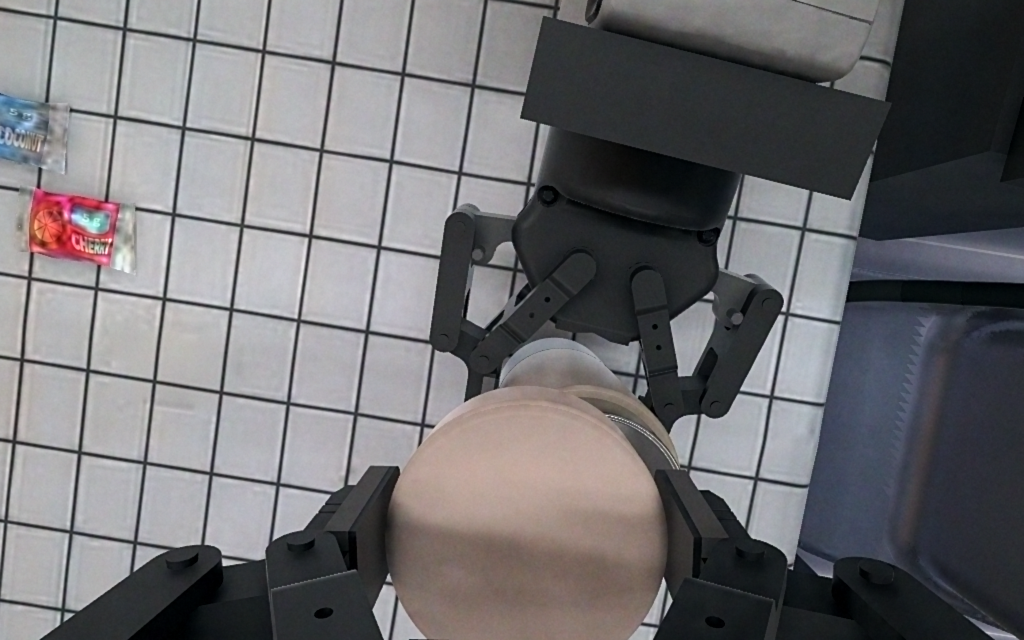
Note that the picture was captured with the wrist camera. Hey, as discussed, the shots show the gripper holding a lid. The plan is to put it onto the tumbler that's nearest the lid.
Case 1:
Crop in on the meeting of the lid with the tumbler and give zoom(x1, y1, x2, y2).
zoom(260, 10, 890, 640)
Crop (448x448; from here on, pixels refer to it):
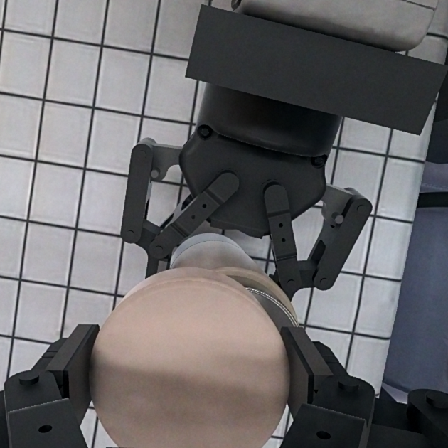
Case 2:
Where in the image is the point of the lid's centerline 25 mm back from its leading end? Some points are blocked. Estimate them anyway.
(188,379)
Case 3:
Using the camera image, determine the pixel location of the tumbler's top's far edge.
(245,422)
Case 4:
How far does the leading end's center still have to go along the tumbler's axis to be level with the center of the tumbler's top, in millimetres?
12.3 mm
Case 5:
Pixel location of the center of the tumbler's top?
(234,354)
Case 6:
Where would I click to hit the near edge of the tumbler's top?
(221,285)
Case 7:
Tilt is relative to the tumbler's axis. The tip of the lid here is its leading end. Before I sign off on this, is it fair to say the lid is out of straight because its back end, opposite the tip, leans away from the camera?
No
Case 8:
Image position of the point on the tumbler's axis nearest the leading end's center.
(238,367)
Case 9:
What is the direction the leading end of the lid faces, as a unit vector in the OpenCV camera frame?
[0.03, -0.02, 1.00]
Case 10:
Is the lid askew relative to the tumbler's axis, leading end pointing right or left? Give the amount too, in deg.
right, 0.9°
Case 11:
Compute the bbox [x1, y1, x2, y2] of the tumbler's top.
[163, 285, 305, 423]
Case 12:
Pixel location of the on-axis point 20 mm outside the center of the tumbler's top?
(240,376)
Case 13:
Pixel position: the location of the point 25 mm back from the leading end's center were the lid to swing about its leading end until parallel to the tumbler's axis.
(190,382)
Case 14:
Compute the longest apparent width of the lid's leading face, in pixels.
172 px
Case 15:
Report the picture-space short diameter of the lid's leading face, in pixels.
168 px
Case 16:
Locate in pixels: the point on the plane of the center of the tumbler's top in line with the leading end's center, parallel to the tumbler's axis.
(189,340)
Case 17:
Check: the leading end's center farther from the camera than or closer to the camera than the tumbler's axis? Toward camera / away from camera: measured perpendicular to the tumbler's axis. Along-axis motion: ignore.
closer
